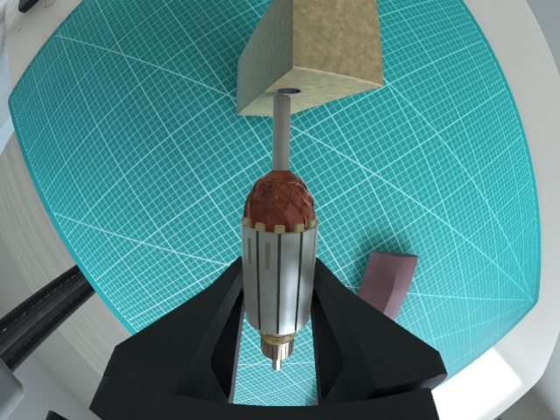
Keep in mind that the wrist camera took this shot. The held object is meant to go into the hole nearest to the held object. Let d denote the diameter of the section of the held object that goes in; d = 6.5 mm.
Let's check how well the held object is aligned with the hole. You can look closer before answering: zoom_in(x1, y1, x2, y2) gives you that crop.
zoom_in(240, 30, 360, 150)
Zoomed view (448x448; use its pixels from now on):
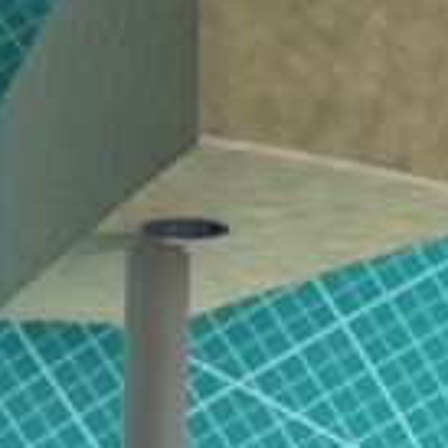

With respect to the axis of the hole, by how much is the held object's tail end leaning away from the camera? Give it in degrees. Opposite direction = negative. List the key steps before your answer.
If it were straight, the held object would be seen about 77° from end-on
It's seen about 80° from end-on
Its tail end leans 80 - 77 = 3° away from the camera, so its leading end points towards the camera
So: 3
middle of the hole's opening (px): (184, 229)
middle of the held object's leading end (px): (158, 247)
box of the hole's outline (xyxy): [139, 218, 229, 239]
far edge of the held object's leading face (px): (158, 252)
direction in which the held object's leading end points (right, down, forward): [0.02, -0.96, -0.28]
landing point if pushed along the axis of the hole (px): (158, 233)
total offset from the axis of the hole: 3.3 mm
